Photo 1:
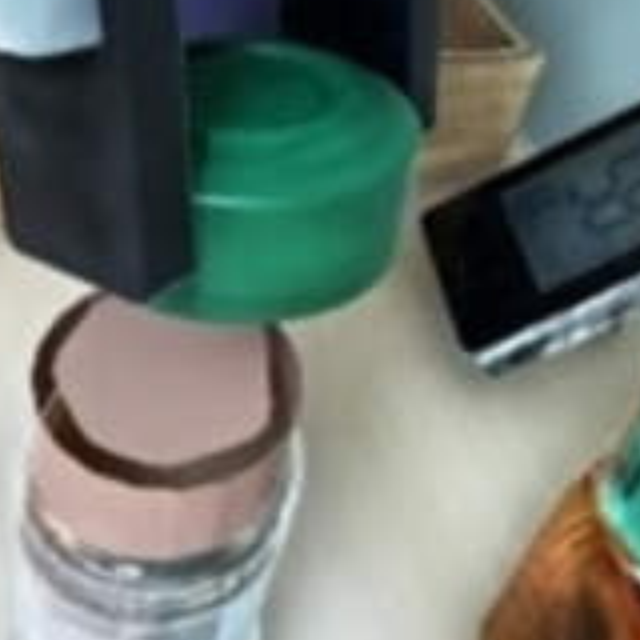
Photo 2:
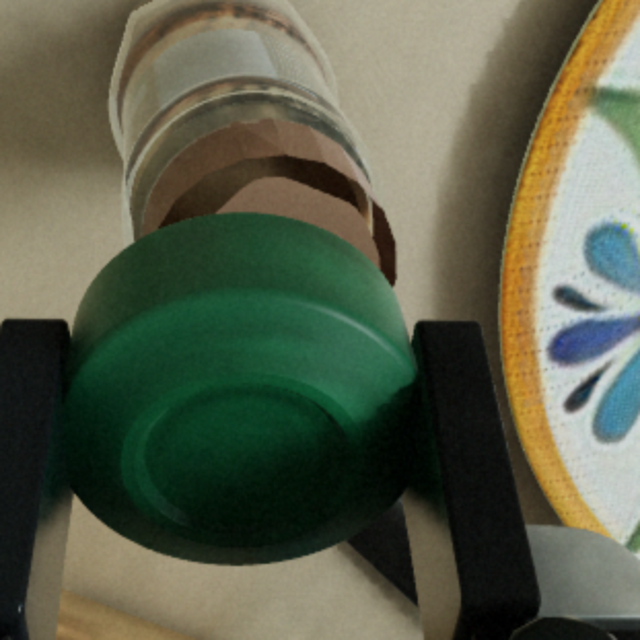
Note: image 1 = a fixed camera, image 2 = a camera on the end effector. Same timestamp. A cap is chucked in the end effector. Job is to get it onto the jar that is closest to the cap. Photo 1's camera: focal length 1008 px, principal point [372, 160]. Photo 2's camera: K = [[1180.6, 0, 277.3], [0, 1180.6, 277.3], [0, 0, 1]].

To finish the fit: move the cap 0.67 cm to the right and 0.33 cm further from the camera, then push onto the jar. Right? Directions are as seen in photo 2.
No. Tilt the cap's rear end 6.4° to the right and 9.5° nearer to the camera, pivoting on its leading end. Then make that move, and push it straight on.
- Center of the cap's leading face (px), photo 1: [239, 223]
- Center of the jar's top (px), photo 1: [169, 366]
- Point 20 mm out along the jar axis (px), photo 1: [184, 260]
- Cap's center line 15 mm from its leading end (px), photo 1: [244, 114]
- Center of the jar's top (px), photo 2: [275, 280]
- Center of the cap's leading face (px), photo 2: [239, 350]
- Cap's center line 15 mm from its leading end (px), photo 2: [242, 437]
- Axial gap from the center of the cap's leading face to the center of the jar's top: 2.31 cm
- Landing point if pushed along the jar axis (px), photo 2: [224, 270]
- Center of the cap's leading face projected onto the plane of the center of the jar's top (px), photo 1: [216, 344]
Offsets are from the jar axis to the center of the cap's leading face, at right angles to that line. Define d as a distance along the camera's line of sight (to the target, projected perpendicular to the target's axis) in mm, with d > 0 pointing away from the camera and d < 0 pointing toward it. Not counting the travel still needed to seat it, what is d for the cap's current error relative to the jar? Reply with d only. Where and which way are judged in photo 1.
4.7
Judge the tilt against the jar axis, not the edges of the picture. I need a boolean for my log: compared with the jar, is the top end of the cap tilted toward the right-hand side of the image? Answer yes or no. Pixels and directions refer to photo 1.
no
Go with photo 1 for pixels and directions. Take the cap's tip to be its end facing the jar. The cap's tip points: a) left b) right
b
